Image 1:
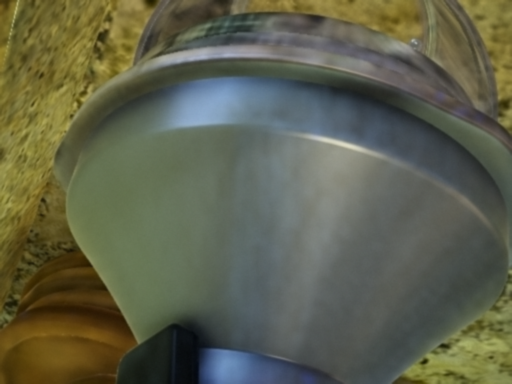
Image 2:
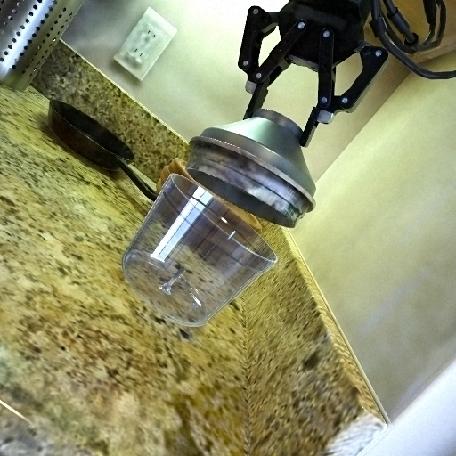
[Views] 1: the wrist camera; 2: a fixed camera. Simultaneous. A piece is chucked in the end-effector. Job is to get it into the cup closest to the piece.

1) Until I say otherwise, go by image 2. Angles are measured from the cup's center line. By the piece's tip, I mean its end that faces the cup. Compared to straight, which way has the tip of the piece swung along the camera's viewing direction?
Toward the camera
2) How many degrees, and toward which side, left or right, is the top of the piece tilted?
11 degrees, left
